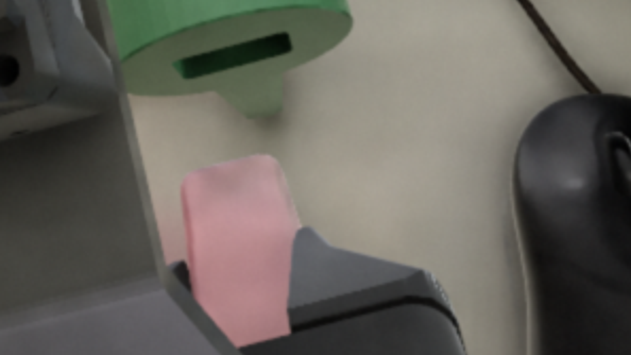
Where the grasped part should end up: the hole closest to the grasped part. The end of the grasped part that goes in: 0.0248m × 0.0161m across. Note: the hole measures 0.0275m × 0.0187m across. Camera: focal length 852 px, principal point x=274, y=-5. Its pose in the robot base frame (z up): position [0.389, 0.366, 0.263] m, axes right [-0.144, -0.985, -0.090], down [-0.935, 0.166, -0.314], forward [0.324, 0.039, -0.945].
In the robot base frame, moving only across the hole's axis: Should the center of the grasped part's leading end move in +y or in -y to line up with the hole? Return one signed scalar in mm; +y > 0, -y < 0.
-7
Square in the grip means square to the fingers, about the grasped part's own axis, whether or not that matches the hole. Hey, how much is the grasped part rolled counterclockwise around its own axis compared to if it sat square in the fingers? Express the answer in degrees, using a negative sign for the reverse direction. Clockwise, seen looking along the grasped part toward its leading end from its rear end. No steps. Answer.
-5
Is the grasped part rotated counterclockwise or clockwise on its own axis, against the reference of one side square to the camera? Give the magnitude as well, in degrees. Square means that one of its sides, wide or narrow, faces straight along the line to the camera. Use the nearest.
Counterclockwise, 4°
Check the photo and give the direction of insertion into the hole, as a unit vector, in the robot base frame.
[0.99, 0.10, 0.00]
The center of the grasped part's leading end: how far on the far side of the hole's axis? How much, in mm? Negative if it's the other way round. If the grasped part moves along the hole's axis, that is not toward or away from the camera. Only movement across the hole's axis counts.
-1
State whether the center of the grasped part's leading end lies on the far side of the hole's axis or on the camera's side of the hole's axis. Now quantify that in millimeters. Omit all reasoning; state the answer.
Camera's side, 1 mm
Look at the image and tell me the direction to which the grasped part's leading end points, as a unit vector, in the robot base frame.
[0.99, 0.10, 0.01]
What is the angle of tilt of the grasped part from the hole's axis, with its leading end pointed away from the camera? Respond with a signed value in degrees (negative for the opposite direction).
-1
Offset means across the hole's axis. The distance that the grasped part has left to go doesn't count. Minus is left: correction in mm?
7 mm
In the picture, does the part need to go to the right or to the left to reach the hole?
It needs to go to the right.
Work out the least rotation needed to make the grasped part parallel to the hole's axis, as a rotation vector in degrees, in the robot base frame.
[0, 1, 0]
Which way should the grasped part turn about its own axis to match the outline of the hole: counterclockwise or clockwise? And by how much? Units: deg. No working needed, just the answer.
Counterclockwise, 2°
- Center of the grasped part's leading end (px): x=228, y=164
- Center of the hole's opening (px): x=234, y=56
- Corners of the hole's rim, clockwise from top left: x=169, y=62, x=287, y=30, x=293, y=51, x=185, y=80
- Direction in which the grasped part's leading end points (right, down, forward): [-0.24, -0.92, 0.31]
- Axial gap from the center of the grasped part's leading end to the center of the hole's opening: 24 mm
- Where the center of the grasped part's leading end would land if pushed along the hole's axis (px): x=205, y=63
